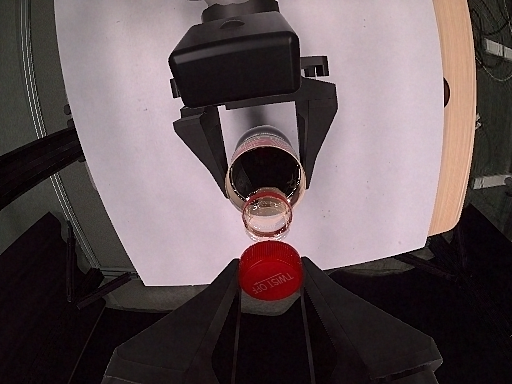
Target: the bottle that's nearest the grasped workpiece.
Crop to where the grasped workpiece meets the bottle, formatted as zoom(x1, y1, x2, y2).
zoom(200, 160, 340, 300)
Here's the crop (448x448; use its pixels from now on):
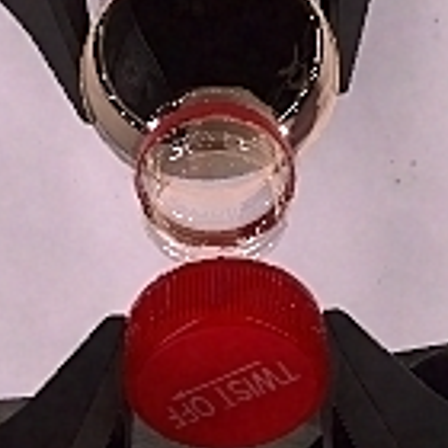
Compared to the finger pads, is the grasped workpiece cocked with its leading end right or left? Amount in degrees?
0 degrees
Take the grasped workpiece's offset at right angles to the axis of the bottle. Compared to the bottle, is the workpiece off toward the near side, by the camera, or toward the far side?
Toward the far side, 4 mm.
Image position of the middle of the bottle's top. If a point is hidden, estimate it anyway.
(217, 218)
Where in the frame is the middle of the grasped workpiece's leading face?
(224, 332)
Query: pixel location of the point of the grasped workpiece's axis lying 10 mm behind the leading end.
(226, 379)
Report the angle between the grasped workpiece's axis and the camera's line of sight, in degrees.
42 degrees
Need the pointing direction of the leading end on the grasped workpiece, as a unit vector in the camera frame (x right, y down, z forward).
[0.02, -0.43, 0.90]
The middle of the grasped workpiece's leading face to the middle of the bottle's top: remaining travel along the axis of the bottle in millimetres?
25 mm
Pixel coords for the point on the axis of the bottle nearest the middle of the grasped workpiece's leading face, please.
(221, 310)
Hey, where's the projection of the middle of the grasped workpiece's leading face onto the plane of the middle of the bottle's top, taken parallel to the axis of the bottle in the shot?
(219, 238)
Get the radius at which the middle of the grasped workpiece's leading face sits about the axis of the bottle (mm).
4 mm
